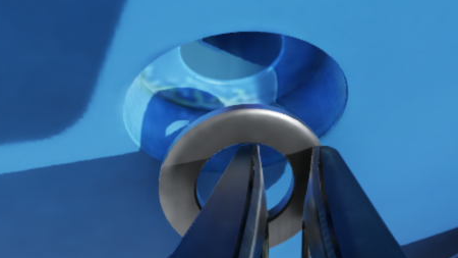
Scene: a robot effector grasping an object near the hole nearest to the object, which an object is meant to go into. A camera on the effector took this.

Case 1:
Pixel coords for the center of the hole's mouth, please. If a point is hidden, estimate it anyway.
(239, 110)

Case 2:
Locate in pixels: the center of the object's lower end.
(244, 177)

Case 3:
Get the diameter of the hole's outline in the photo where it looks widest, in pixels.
222

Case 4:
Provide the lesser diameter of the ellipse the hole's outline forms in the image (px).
137

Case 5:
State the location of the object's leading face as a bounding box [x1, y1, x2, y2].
[159, 102, 325, 245]

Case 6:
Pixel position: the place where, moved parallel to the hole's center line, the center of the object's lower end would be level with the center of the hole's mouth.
(240, 138)

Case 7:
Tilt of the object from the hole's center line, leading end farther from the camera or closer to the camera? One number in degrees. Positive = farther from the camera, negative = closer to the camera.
+23.1

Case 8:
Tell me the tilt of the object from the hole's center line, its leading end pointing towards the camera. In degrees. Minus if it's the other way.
-23.1

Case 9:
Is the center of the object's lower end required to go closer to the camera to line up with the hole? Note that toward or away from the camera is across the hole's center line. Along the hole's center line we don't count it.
yes

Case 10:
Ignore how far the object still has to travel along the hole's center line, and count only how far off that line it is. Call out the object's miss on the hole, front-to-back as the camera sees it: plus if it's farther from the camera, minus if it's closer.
+9 mm
